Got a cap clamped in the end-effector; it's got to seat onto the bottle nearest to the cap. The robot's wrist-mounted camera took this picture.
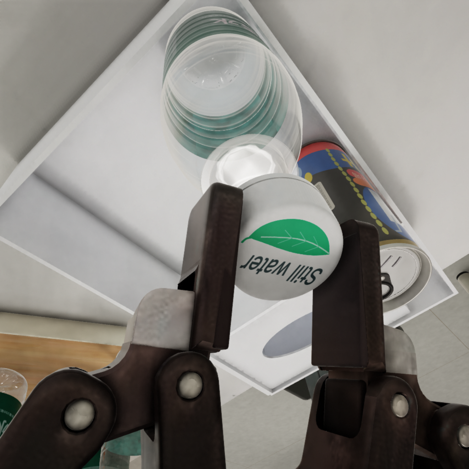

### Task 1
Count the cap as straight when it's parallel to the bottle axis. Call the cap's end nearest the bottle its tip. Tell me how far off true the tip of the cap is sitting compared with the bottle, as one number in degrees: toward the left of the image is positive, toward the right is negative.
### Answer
3°

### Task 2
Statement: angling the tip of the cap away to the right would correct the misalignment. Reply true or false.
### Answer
true

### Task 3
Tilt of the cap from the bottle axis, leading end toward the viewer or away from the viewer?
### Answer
Away

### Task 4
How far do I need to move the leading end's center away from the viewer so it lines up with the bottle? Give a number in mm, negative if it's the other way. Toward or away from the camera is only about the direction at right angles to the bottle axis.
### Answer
-4

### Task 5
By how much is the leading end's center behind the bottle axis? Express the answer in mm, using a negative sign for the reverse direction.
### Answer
+4

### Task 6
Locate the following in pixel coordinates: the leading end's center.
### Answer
(271, 224)

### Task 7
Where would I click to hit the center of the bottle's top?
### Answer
(258, 211)

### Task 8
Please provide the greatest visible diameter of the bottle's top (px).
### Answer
89

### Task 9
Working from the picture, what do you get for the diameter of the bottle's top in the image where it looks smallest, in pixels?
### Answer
72

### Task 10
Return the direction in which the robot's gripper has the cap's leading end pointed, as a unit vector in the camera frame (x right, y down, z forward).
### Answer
[-0.15, -0.54, 0.83]

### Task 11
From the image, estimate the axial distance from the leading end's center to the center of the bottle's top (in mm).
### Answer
3

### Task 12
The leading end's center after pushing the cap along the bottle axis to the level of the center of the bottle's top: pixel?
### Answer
(269, 219)

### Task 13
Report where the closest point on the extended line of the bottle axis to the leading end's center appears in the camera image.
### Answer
(260, 216)

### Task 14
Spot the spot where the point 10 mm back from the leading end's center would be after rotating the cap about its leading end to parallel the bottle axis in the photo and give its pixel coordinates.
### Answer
(278, 246)
